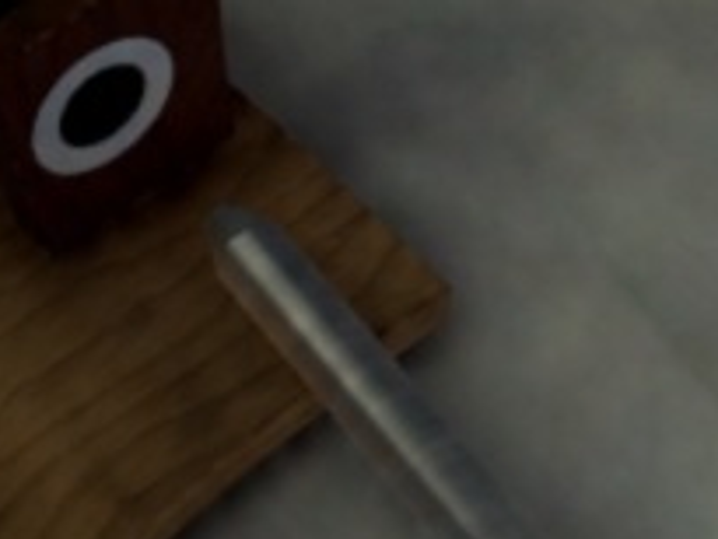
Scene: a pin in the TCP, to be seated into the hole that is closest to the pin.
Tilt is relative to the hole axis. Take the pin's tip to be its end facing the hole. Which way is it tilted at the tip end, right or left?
right
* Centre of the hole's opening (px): [102, 106]
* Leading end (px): [216, 212]
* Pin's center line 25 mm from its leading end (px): [326, 343]
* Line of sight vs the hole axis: 48°
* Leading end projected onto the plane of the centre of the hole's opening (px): [101, 102]
